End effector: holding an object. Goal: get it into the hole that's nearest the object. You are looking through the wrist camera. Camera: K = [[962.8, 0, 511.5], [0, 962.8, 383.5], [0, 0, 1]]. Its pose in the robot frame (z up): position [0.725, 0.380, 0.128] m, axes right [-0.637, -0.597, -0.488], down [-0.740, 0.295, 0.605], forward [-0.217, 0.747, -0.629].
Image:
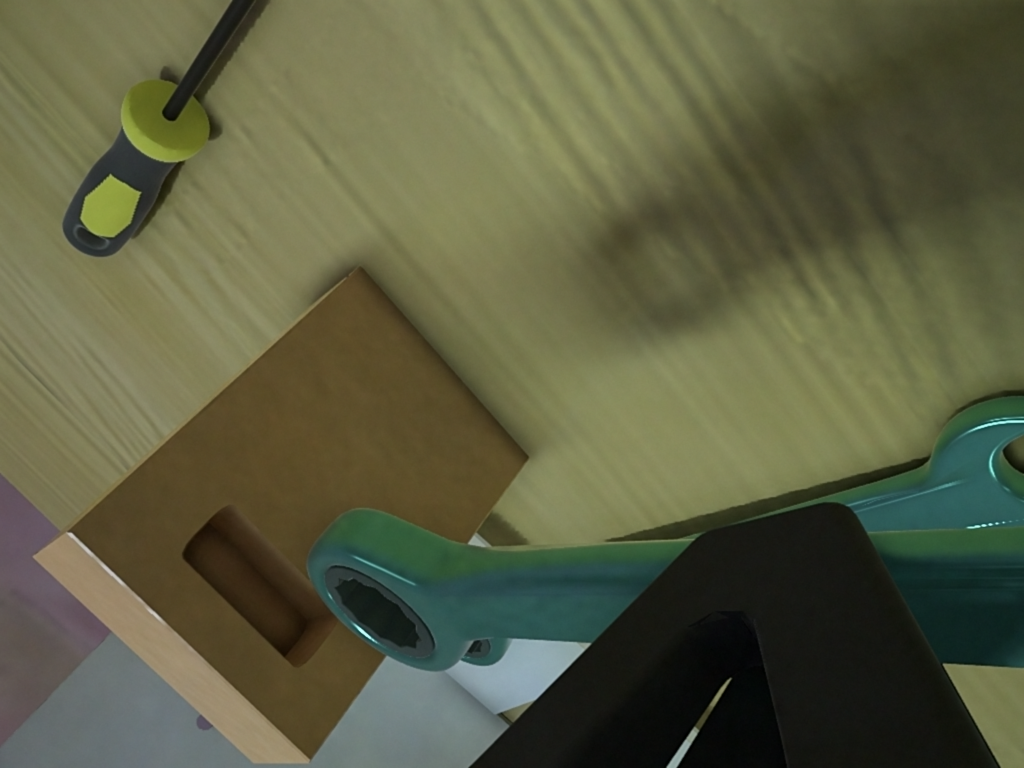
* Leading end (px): (346, 590)
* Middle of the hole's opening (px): (264, 585)
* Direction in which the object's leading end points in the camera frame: [-0.65, 0.15, 0.74]
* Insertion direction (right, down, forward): [-0.60, 0.29, 0.75]
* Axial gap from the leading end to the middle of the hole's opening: 33.9 mm
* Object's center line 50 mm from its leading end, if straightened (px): (561, 528)
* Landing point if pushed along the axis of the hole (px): (254, 616)
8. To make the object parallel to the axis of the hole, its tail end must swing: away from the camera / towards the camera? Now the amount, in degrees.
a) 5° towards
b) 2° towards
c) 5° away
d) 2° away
b
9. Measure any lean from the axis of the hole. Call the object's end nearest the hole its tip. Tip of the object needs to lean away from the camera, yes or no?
Yes
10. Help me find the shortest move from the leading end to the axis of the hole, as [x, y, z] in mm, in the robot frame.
[2.4, 0.0, -5.0]
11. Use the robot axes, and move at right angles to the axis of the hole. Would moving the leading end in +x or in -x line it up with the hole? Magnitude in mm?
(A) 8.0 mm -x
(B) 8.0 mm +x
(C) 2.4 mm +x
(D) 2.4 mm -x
C
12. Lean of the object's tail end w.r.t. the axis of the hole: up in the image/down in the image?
Down
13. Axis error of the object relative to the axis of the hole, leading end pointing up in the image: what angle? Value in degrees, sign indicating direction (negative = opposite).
9
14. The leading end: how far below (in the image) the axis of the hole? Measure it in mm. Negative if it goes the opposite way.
4.6
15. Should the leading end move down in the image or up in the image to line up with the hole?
Up
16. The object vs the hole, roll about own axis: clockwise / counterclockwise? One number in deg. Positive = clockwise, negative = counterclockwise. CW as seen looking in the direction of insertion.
-1
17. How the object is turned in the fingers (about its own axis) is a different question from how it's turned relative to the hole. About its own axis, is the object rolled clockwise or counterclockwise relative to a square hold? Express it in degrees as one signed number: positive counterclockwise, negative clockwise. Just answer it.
2
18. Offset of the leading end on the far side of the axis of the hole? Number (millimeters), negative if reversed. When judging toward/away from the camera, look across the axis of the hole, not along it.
-3.1
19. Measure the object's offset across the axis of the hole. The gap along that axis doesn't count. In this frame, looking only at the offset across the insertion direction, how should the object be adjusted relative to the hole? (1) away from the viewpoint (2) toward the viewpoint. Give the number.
1
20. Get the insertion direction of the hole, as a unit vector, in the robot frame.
[0.00, 1.00, 0.00]
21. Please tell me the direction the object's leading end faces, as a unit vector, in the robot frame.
[0.14, 0.99, -0.05]
